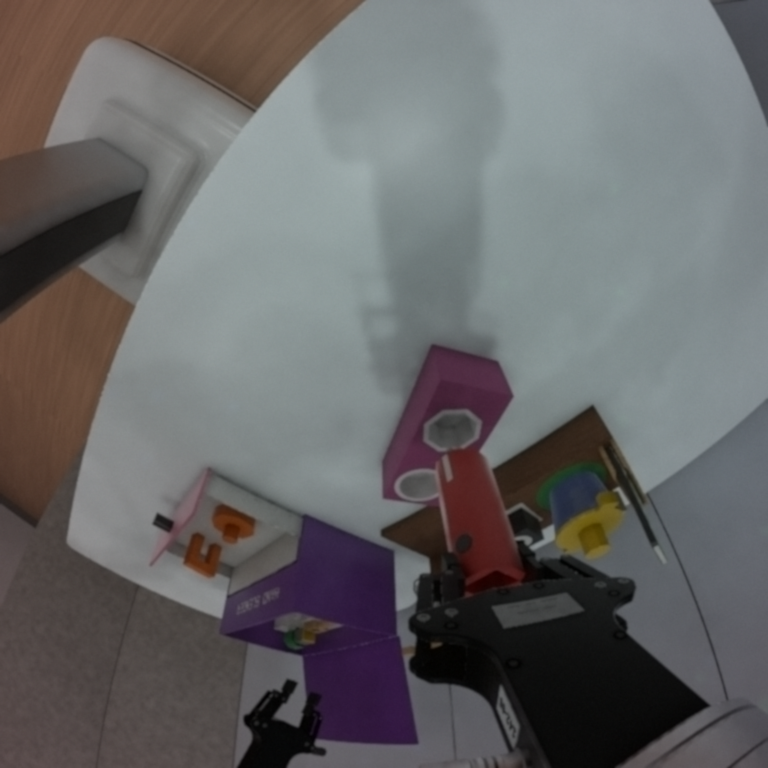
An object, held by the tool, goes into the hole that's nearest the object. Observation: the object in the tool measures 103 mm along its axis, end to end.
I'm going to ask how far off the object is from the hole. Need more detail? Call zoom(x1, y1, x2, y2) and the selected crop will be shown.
zoom(310, 400, 620, 710)
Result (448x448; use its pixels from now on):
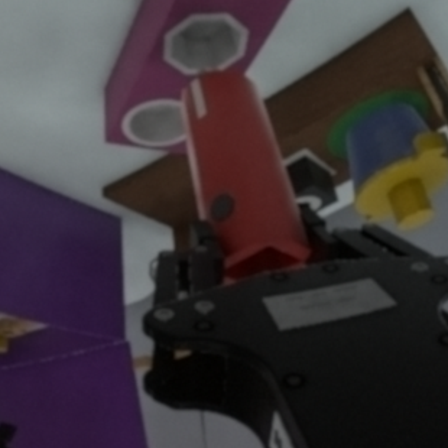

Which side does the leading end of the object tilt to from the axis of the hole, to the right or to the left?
left

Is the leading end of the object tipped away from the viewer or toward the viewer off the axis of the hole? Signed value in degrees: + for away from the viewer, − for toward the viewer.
6

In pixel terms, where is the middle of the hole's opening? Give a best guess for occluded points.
[205, 45]

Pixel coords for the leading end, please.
[212, 76]

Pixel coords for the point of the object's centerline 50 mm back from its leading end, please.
[233, 155]

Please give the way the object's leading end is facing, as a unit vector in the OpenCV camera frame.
[-0.03, -0.52, 0.86]

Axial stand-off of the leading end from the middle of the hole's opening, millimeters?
21.2 mm

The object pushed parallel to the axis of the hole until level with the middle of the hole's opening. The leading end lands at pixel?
[206, 45]

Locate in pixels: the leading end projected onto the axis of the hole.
[212, 76]
